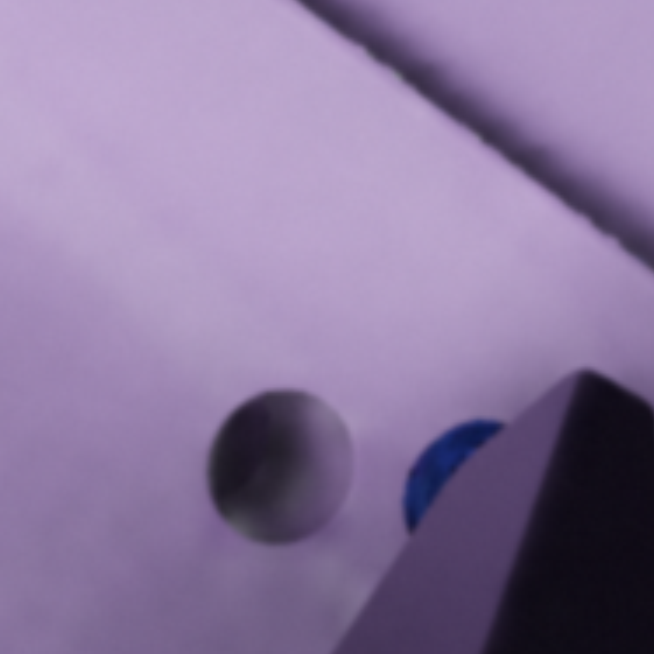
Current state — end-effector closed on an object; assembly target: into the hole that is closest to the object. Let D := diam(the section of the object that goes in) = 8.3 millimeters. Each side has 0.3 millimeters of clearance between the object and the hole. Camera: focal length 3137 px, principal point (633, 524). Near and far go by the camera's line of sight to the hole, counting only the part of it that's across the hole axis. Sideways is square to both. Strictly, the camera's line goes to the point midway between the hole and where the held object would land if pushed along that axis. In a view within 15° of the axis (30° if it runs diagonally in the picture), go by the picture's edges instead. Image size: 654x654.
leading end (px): (475, 495)
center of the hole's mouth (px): (283, 467)
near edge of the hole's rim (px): (216, 440)
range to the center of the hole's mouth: 18.5 cm
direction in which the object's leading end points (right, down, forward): [-0.38, -0.20, 0.90]
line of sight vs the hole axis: 23 degrees
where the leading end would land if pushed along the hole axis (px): (316, 431)
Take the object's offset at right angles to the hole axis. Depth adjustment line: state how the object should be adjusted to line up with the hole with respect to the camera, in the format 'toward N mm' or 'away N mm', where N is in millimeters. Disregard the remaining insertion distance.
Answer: toward 1.1 mm
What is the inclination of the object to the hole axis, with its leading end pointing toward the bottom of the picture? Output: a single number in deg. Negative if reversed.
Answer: -3
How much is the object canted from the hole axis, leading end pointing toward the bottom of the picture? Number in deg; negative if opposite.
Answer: -3
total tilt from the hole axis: 5 degrees
